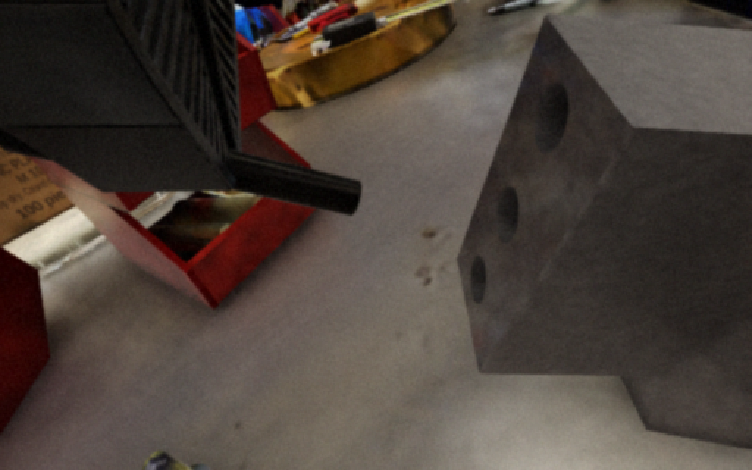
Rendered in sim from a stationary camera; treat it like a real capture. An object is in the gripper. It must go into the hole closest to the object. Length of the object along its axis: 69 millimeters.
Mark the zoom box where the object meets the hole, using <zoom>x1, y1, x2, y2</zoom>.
<zoom>200, 70, 570, 440</zoom>
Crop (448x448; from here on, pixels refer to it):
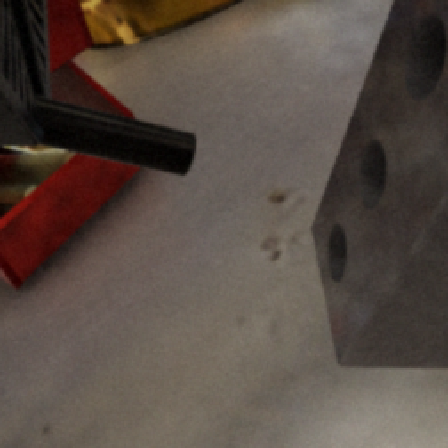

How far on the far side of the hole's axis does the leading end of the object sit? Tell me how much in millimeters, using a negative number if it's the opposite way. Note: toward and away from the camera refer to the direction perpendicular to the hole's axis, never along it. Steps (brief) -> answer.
Leading end at [190, 155], hole at [371, 174]
Gap along the axis ≈ 34.2 mm
Pushed straight in, it lands at [365, 163]
Its miss has a component of 7.3 px away from the camera
Scale that way ≈ 1.99 px/mm
Offset = 7.3 / 1.99 = 3.7 mm
=> 3.7

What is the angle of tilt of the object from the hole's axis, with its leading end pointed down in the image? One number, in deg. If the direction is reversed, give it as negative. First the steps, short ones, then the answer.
Leading end at [190, 155]
20 mm back along its center line: [84, 130]
If it were straight, that would be at [84, 150]
The difference has a component of 18.9 px up in the image
At about 5.45 px/mm, that's 18.9 / 5.45 = 3.5 mm
Its rear end leans asin(3.5 / 20) = 10° that way, so its leading end points down in the image
=> 10

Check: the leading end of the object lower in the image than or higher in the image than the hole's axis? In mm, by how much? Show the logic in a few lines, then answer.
Leading end at [190, 155], hole at [371, 174]
Gap along the axis ≈ 34.2 mm
Pushed straight in, it lands at [365, 163]
Its miss has a component of 10.7 px up in the image
Scale that way ≈ 5.22 px/mm
Offset = 10.7 / 5.22 = 2.0 mm
=> higher, 2.0 mm

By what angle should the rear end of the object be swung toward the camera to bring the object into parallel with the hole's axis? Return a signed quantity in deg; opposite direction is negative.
-9

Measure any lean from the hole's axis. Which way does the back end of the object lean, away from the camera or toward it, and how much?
Toward the camera, 9 degrees.

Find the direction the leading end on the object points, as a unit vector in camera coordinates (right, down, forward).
[0.95, 0.20, 0.23]

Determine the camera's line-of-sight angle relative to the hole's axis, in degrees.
68°
